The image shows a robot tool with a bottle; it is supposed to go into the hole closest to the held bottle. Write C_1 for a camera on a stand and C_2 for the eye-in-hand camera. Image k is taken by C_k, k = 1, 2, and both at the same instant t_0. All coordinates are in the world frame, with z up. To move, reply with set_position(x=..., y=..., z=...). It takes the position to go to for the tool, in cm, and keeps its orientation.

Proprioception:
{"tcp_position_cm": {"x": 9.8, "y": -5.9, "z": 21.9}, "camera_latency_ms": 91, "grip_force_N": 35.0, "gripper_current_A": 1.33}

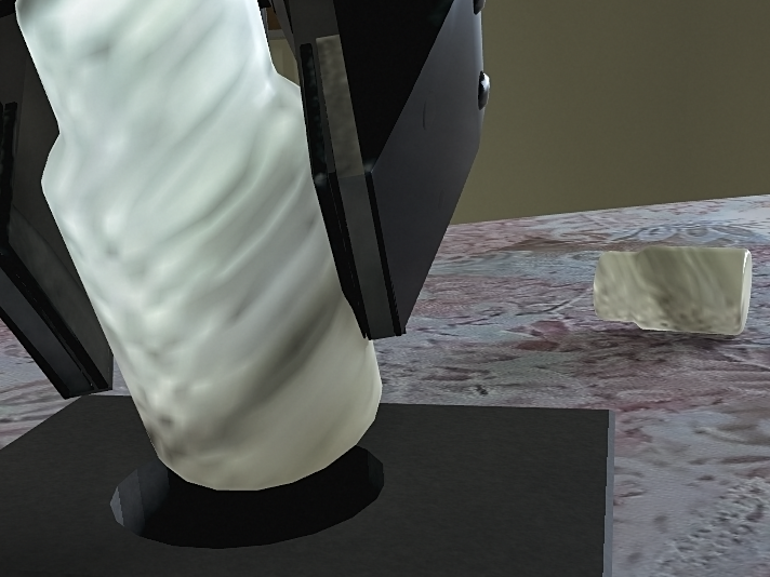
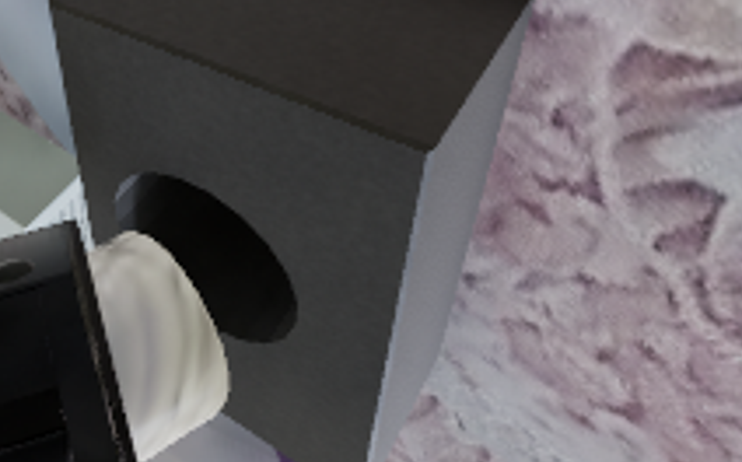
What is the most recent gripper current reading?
1.33 A

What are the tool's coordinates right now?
{"x": 9.8, "y": -5.9, "z": 21.9}

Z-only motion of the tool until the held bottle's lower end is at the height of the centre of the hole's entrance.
set_position(x=9.8, y=-5.9, z=21.0)
